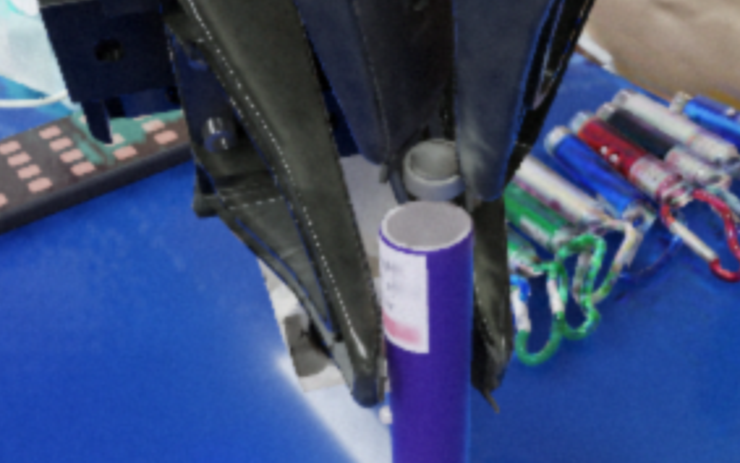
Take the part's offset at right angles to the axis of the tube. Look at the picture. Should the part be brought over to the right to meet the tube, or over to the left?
left
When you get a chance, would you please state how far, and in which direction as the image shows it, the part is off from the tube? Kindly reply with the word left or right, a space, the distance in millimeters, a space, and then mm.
right 1.6 mm
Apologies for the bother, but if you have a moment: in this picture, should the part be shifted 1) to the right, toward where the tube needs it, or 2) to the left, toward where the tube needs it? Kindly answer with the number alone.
2
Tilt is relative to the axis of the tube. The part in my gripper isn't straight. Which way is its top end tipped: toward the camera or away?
Toward the camera.
